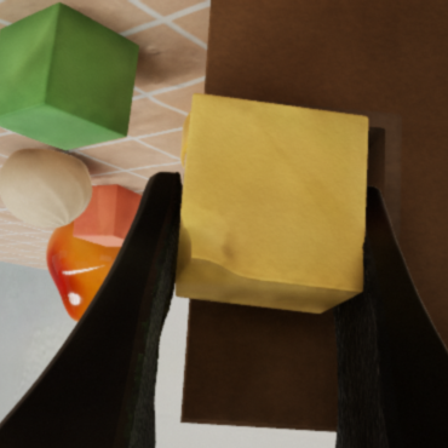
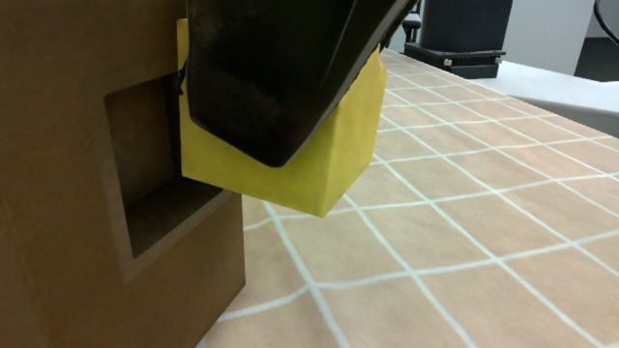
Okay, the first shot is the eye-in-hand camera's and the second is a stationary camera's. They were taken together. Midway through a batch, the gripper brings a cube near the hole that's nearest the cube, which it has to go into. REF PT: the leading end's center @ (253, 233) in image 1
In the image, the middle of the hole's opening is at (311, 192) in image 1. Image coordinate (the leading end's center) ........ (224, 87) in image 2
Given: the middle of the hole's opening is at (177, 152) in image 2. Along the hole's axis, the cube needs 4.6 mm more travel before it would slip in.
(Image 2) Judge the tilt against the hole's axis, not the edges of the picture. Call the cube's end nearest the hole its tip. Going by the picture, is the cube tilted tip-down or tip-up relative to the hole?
tip-up
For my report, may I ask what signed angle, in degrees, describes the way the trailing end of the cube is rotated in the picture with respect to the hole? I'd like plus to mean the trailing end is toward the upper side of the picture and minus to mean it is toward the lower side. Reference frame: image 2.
-4.3°
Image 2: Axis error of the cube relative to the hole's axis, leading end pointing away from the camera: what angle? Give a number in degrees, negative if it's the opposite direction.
0.4
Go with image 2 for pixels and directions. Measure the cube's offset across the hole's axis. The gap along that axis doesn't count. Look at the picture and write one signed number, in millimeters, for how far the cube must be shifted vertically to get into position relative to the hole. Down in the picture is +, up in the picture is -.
+17.1 mm
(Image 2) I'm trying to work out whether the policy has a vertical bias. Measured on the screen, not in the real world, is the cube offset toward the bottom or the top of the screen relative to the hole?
Top
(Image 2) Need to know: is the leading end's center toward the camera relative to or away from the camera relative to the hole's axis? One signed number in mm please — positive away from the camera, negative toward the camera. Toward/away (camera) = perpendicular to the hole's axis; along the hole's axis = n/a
7.7
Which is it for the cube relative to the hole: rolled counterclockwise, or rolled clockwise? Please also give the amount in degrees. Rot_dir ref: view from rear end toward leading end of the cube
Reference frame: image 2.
Clockwise, 1.5 degrees
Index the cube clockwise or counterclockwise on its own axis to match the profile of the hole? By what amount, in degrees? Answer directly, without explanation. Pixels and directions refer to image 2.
Counterclockwise, 1.5 degrees
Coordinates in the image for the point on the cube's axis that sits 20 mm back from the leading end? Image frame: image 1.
(267, 210)
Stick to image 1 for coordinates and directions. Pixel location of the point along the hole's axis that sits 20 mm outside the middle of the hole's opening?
(328, 169)
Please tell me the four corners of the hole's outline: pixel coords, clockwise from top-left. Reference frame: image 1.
(241, 114), (385, 125), (382, 271), (232, 261)
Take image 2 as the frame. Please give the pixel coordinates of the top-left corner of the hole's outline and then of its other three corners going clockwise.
(102, 95), (215, 56), (224, 188), (133, 262)
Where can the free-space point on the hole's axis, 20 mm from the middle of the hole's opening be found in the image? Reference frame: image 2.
(253, 169)
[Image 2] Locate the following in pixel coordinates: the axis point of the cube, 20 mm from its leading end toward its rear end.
(298, 106)
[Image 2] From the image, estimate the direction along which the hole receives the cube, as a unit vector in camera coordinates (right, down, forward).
[-0.93, -0.20, 0.32]
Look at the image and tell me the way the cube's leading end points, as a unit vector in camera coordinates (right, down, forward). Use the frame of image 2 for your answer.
[-0.91, -0.27, 0.32]
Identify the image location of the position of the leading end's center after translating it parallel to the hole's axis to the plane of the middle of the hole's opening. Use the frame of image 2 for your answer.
(207, 85)
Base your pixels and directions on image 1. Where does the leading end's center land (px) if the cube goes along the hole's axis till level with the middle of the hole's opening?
(251, 237)
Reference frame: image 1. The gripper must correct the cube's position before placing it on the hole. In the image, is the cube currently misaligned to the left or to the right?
To the left
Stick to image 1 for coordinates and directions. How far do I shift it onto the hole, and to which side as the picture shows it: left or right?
14.8 mm to the right
